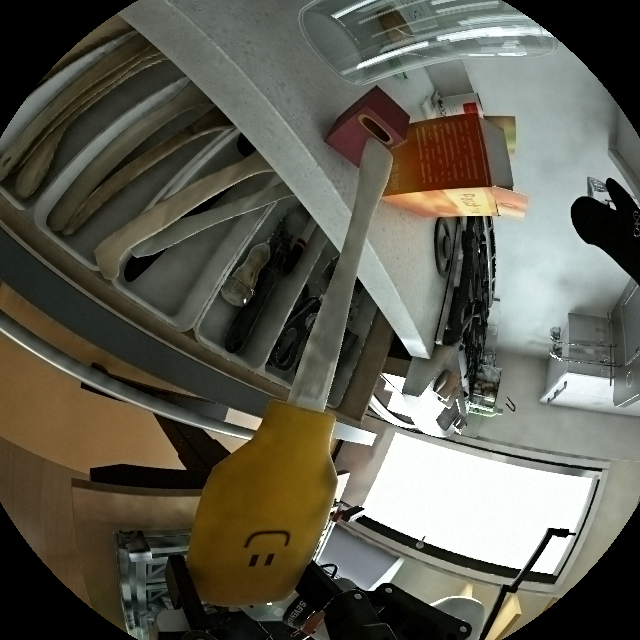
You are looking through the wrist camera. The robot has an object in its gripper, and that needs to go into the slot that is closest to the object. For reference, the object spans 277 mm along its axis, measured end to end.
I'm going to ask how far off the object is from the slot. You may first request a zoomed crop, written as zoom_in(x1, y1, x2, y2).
zoom_in(260, 80, 430, 250)
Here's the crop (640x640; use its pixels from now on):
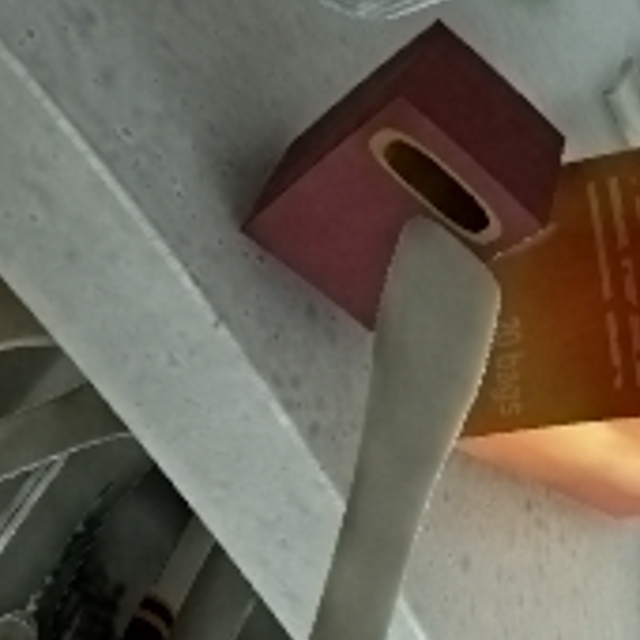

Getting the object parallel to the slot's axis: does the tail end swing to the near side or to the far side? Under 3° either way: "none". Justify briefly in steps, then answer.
If it were straight, the object would be seen about 37° from end-on
It's seen about 33° from end-on
Its tail end leans 37 - 33 = 4° to the near side, so its leading end points to the far side
Answer: Far side

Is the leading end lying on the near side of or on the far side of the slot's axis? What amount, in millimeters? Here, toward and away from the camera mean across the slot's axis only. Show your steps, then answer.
Leading end at (456, 252), slot at (437, 186)
Gap along the axis ≈ 8.9 mm
Pushed straight in, it lands at (464, 226)
Its miss has a component of 28.6 px to the far side
Scale that way ≈ 4.22 px/mm
Offset = 28.6 / 4.22 = 6.8 mm
Answer: 6.8 mm to the far side

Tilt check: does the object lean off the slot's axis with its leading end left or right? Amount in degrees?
2° left

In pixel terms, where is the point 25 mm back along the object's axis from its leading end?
(435, 331)

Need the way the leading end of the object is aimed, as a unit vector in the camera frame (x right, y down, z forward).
[0.28, -0.92, 0.26]

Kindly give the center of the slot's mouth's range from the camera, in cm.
18.5 cm

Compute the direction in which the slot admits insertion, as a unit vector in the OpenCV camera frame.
[0.31, -0.93, 0.20]
